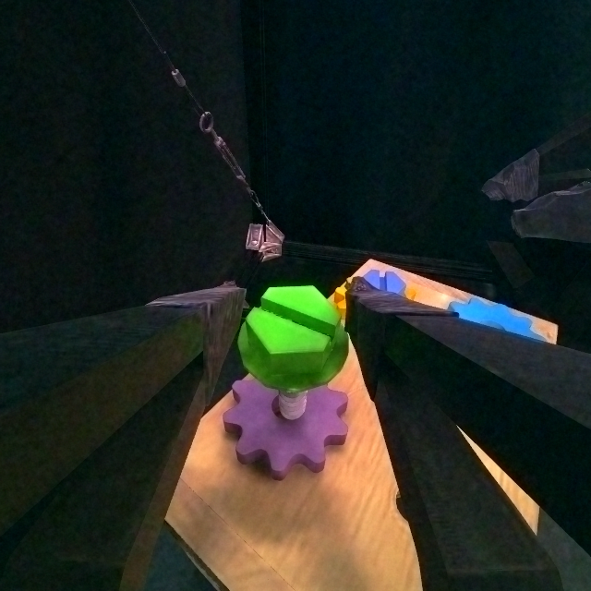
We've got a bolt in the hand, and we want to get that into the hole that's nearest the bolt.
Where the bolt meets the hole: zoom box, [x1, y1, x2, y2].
[180, 290, 330, 440]
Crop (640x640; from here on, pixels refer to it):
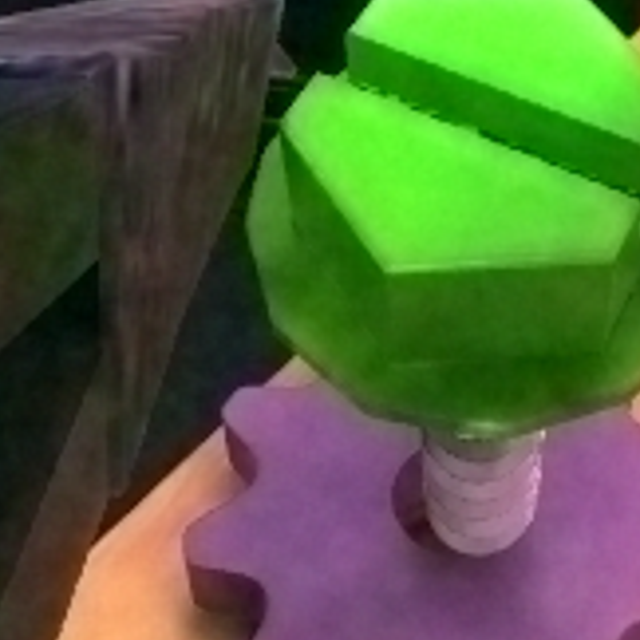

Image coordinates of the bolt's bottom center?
(480, 501)

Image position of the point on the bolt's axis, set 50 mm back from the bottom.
(485, 204)

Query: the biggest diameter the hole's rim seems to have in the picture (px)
132 px

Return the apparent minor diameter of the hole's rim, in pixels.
117 px

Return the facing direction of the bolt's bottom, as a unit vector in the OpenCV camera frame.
[-0.01, 0.68, 0.74]

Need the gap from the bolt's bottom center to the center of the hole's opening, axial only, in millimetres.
3.5 mm

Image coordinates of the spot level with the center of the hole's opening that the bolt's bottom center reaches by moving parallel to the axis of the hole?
(479, 521)

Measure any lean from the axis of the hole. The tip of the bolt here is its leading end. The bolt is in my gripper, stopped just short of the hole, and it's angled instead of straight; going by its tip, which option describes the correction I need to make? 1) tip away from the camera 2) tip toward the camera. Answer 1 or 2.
2

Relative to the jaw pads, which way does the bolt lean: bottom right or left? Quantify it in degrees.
Right, 1 deg

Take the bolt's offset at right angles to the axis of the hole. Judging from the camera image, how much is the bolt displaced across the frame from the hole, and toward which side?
2.2 mm toward the right

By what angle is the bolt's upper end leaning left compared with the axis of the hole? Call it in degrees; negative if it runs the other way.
0

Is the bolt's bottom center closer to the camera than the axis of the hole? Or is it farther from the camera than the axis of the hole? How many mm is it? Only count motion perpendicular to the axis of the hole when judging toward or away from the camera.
Closer, 3.1 mm

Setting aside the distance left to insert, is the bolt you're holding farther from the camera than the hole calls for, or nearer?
Nearer

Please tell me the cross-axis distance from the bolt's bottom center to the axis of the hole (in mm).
3.8 mm
